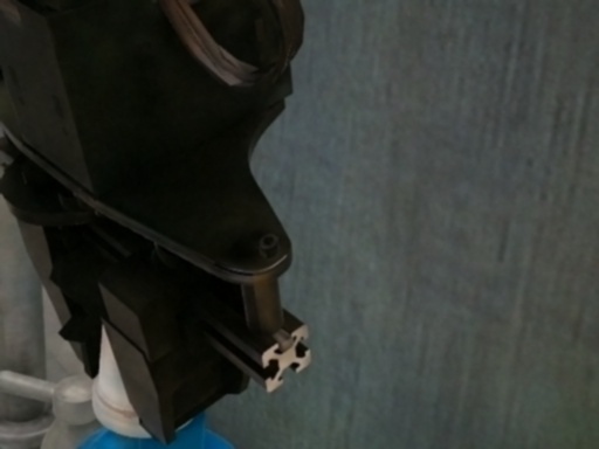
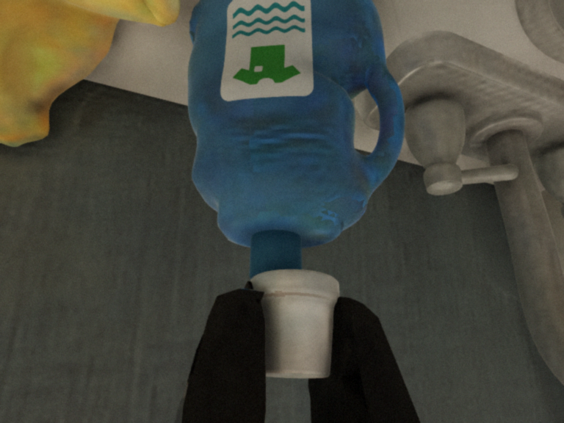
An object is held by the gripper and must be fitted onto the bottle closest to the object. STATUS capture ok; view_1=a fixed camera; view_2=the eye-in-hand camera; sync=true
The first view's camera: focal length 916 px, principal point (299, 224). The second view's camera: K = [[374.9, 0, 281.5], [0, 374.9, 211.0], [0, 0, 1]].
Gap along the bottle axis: 1.7 mm
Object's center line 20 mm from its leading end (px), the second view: (292, 358)
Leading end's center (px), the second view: (294, 282)
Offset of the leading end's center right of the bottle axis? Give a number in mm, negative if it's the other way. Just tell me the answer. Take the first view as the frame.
-5.9
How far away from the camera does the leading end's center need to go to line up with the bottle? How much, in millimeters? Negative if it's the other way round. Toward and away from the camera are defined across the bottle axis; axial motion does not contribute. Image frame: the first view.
-1.0
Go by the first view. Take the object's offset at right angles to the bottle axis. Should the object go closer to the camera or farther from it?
Closer
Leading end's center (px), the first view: (147, 402)
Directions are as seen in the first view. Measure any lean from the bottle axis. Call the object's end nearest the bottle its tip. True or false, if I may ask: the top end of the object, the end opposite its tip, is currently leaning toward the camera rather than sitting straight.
True
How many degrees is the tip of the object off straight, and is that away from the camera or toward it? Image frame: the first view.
3.5°, away from the camera
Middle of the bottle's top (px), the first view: (172, 411)
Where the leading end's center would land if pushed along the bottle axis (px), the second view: (294, 276)
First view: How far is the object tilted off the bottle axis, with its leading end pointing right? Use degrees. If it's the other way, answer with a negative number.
1.5
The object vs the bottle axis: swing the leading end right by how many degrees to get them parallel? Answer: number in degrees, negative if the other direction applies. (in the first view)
-1.5
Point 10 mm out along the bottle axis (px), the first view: (173, 376)
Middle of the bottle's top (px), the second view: (275, 278)
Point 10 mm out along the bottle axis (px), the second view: (275, 314)
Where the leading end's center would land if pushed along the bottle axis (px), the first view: (147, 408)
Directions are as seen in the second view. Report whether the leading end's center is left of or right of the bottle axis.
Right
